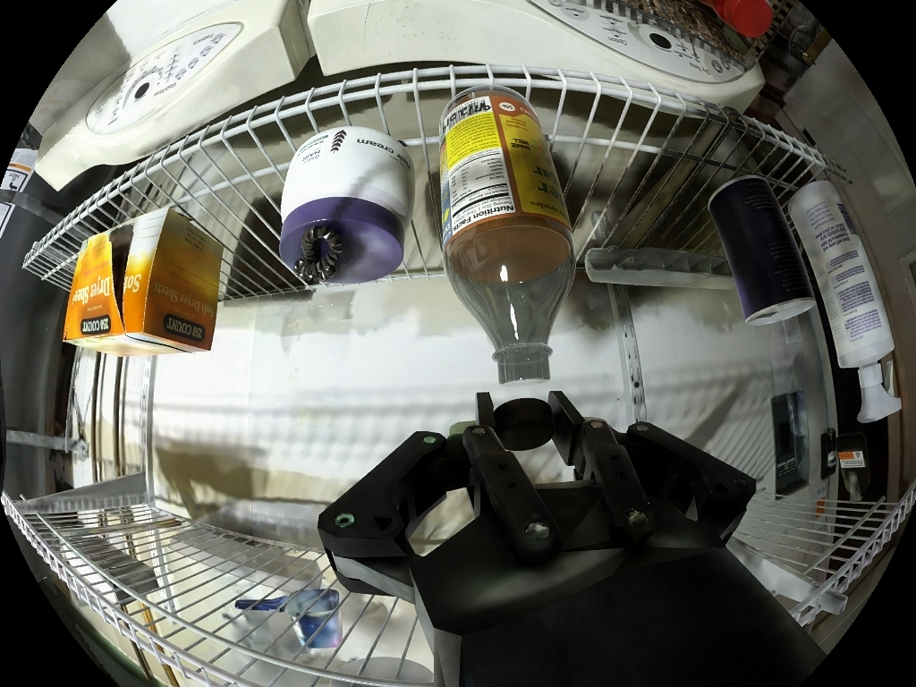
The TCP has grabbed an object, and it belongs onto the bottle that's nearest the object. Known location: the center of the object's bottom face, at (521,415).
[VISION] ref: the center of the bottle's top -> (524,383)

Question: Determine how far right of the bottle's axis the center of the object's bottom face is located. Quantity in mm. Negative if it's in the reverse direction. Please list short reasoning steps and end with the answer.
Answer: Leading end at (521,415), bottle at (524,383)
Gap along the axis ≈ 14.5 mm
Pushed straight on, it lands at (519,386)
Its miss has a component of 5.3 px left
Scale that way ≈ 2.07 px/mm
Offset = 5.3 / 2.07 = 2.6 mm
=> -2.6

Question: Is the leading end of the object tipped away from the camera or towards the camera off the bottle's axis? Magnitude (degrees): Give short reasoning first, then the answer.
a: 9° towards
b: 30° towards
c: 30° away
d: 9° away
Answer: If it were straight, the object would be seen about 88° from end-on
It's seen about 58° from end-on
Its tail end leans 88 - 58 = 30° towards the camera, so its leading end points away from the camera
=> c

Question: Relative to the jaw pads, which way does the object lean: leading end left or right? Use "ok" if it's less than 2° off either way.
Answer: ok

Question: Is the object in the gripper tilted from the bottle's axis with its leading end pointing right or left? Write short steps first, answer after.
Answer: Leading end at (521,415)
10 mm back along its center line: (524,432)
If it were straight, that would be at (522,435)
The difference has a component of 1.5 px right
At about 2.08 px/mm, that's 1.5 / 2.08 = 0.7 mm
Its tail end leans asin(0.7 / 10) = 4° that way, so its leading end points left
=> Left
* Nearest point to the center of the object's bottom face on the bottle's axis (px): (526,414)
